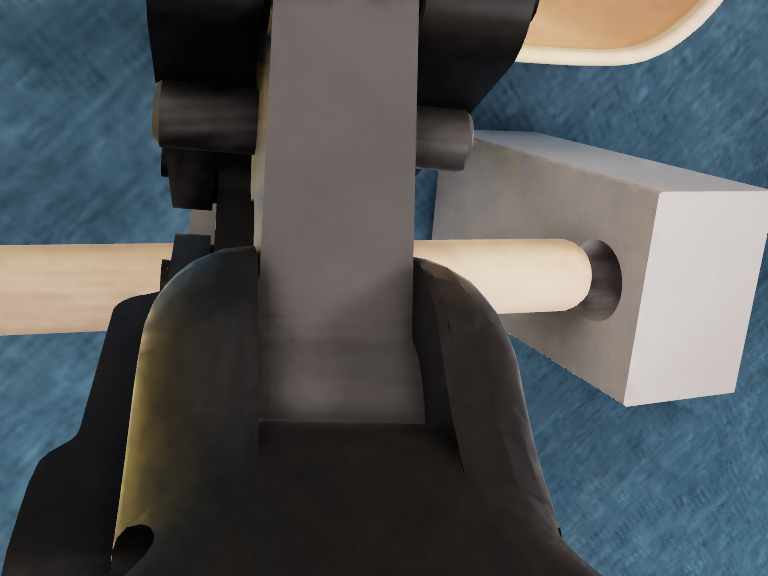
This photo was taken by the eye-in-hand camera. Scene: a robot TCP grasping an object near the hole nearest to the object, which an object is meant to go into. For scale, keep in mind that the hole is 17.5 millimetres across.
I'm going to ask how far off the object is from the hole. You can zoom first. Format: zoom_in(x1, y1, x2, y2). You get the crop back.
zoom_in(480, 160, 660, 340)
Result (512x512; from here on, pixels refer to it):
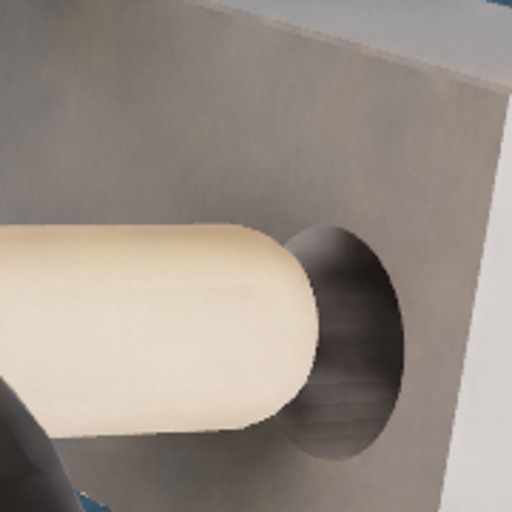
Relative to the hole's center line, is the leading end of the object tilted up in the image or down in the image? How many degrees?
Down, 1°
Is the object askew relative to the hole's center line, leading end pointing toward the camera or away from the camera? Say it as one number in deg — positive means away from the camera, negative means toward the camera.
-2
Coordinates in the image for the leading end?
(285, 325)
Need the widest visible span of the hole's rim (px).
235 px
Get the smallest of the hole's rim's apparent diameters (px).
149 px
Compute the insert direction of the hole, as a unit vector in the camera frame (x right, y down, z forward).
[0.91, -0.05, 0.42]
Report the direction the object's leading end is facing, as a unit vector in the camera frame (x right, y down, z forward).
[0.92, -0.03, 0.39]
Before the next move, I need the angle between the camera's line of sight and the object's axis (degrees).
54°
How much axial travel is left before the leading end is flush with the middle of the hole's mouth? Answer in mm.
3.4 mm
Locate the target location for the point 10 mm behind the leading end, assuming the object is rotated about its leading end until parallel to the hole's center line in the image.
(172, 331)
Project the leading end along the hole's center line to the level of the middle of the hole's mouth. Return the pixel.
(321, 323)
